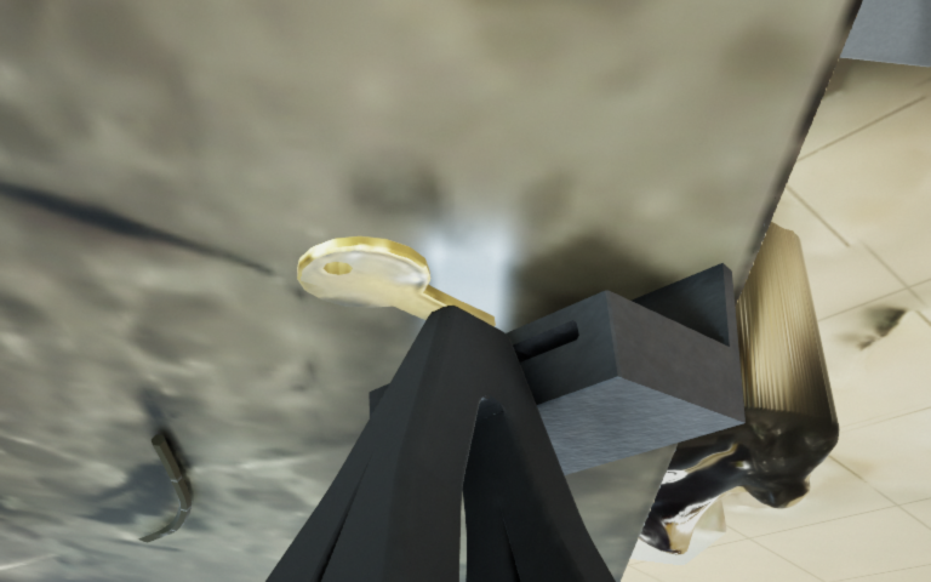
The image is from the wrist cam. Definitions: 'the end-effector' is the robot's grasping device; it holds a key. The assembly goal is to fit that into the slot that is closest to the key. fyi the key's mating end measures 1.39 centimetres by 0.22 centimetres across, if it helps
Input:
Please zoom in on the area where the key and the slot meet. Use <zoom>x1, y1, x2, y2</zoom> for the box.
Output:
<zoom>280, 140, 650, 510</zoom>
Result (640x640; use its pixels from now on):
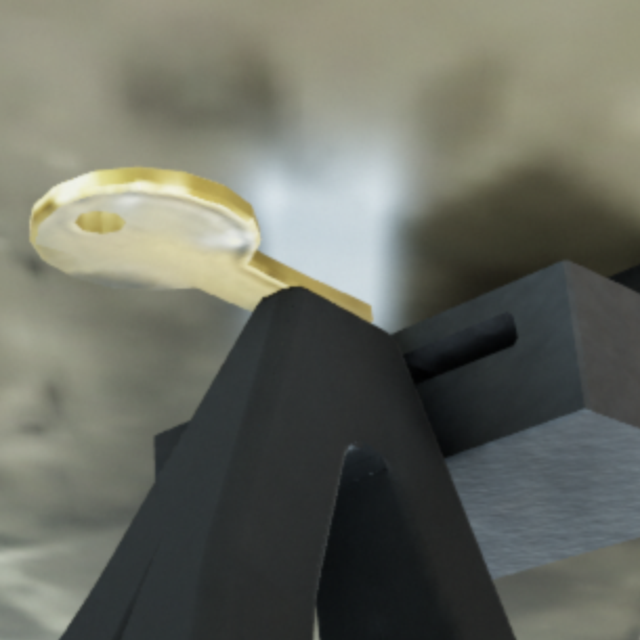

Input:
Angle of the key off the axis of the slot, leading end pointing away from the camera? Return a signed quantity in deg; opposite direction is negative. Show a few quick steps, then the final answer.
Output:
If it were straight, the key would be seen about 46° from end-on
It's seen about 48° from end-on
Its rear end leans 48 - 46 = 2° away from the camera, so its leading end points towards the camera
=> -2

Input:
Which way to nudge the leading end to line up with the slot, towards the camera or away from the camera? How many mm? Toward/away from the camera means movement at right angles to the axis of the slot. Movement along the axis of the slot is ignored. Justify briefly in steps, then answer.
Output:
Leading end at (350, 324), slot at (451, 352)
Gap along the axis ≈ 5.1 mm
Pushed straight in, it lands at (386, 337)
Its miss has a component of 65.7 px away from the camera
Scale that way ≈ 7.71 px/mm
Offset = 65.7 / 7.71 = 8.5 mm
=> 8.5 mm towards

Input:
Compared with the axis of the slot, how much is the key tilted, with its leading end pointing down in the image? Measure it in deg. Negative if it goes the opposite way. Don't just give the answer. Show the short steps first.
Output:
Leading end at (350, 324)
30 mm back along its center line: (101, 213)
If it were straight, that would be at (98, 233)
The difference has a component of 18.9 px up in the image
At about 12.29 px/mm, that's 18.9 / 12.29 = 1.5 mm
Its rear end leans asin(1.5 / 30) = 3° that way, so its leading end points down in the image
=> +3

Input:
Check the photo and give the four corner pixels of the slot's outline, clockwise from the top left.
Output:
(388, 360), (514, 308), (518, 343), (391, 394)

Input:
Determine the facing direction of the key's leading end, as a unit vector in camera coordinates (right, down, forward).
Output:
[0.69, 0.33, 0.65]

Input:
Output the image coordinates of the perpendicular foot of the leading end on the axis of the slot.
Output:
(414, 339)

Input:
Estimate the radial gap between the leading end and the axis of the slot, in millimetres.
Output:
8.5
